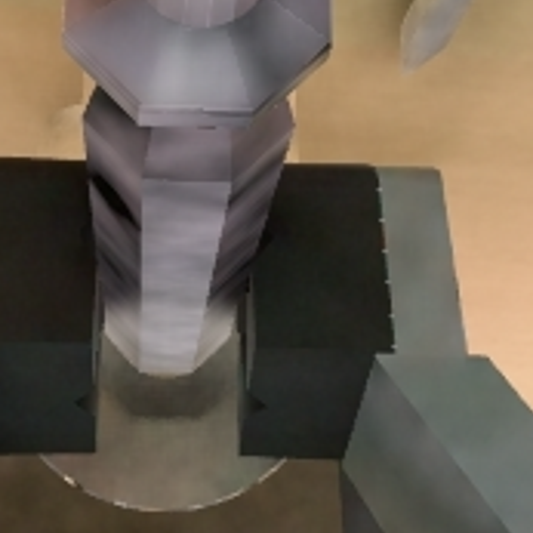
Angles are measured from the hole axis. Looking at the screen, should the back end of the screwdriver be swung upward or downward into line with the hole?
downward
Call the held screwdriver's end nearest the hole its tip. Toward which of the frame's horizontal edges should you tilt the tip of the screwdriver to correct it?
Toward the top edge
